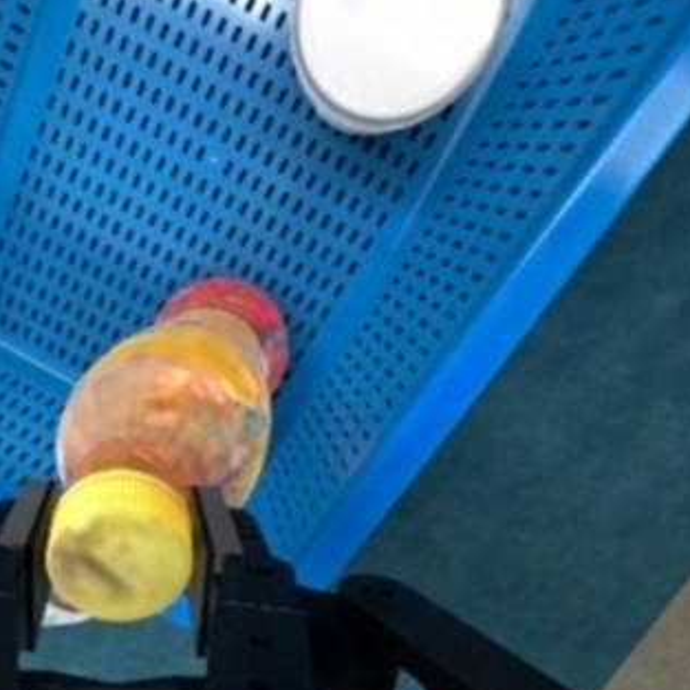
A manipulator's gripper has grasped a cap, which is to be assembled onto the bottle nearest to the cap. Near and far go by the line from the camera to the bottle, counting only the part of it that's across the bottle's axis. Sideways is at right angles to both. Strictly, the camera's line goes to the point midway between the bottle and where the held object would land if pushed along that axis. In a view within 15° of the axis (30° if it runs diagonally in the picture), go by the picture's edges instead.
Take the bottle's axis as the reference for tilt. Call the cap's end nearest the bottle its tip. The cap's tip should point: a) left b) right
b

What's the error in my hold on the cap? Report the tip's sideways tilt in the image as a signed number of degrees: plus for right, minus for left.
-14°

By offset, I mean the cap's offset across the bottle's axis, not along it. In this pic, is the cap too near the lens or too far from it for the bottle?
Too near

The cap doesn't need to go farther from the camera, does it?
Yes, it does.

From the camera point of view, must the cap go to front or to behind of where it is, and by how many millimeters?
To behind, 7.9 mm

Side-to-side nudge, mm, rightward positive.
-2.4 mm

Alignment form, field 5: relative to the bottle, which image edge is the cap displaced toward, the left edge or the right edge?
Right edge
